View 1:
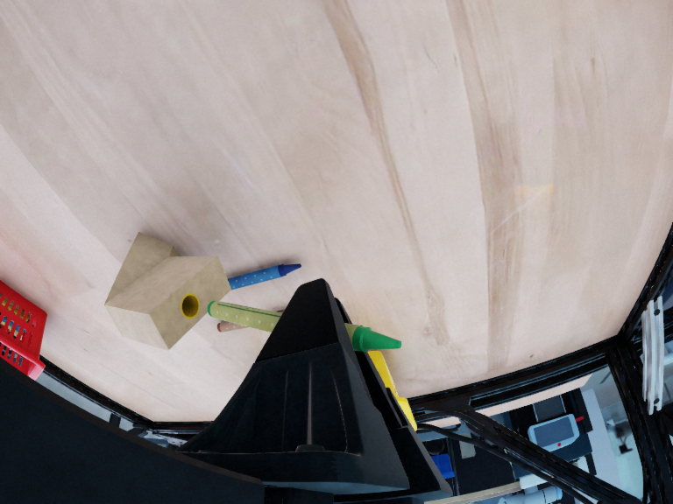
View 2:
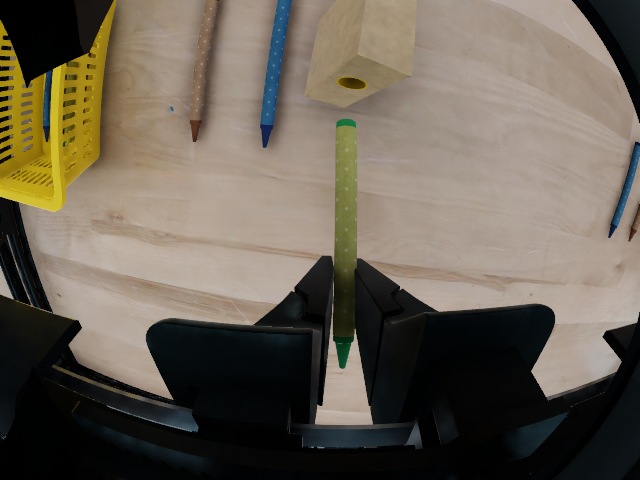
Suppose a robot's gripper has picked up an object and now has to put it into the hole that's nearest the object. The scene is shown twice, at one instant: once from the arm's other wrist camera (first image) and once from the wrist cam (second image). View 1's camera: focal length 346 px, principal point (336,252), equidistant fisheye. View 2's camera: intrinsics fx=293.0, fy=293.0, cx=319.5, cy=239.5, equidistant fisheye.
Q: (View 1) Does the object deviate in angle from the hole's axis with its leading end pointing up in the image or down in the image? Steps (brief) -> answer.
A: Leading end at (213,308)
50 mm back along its center line: (292,325)
If it were straight, that would be at (309,318)
The difference has a component of 8.7 px down in the image
At about 2.74 px/mm, that's 8.7 / 2.74 = 3.2 mm
Its rear end leans asin(3.2 / 50) = 4° that way, so its leading end points up in the image
So: Up
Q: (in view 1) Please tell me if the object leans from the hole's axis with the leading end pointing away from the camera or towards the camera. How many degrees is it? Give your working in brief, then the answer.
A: Leading end at (213,308)
50 mm back along its center line: (292,325)
If it were straight, that would be at (309,318)
The difference has a component of 13.6 px towards the camera
At about 1.41 px/mm, that's 13.6 / 1.41 = 9.6 mm
Its rear end leans asin(9.6 / 50) = 11° that way, so its leading end points away from the camera
So: Away, 11°
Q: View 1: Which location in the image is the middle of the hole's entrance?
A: (190,306)
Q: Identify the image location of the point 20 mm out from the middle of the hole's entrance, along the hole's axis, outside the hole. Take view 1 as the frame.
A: (219,309)
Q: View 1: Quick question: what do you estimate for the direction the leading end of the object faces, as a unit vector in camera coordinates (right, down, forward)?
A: [-0.80, 0.00, 0.60]
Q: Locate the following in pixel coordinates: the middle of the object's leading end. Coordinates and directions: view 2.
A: (346,122)
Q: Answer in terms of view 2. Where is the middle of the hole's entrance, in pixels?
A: (351,83)
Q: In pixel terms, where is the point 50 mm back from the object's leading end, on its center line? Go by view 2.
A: (345,257)
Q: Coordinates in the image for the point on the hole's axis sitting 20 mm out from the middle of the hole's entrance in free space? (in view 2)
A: (344,131)
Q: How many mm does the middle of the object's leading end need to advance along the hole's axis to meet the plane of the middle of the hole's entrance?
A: 16.5 mm
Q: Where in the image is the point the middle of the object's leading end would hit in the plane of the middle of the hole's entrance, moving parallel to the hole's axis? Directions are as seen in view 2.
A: (352,83)
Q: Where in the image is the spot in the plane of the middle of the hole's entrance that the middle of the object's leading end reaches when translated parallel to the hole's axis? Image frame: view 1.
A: (190,305)
